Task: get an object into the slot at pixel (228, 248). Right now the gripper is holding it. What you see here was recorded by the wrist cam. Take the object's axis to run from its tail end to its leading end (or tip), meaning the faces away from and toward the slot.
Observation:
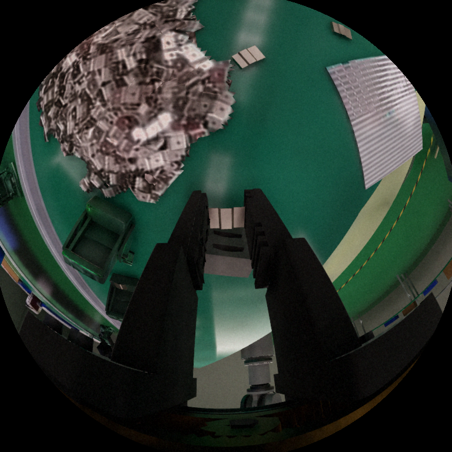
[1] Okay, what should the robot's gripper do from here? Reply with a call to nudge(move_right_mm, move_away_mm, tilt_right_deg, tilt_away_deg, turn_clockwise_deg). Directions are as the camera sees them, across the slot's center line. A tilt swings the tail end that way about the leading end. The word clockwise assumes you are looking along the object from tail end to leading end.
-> nudge(3.3, 7.0, 14, -1, 0)

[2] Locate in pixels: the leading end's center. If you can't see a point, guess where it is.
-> (228, 227)

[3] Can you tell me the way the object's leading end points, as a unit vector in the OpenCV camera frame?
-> [0.03, 0.83, 0.55]

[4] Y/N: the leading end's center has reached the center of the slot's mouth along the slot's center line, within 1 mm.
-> no

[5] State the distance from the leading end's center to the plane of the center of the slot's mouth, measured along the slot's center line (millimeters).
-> 19.5

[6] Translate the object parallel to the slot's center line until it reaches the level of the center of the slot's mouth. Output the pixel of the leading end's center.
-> (220, 255)

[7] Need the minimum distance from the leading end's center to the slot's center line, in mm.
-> 7.8
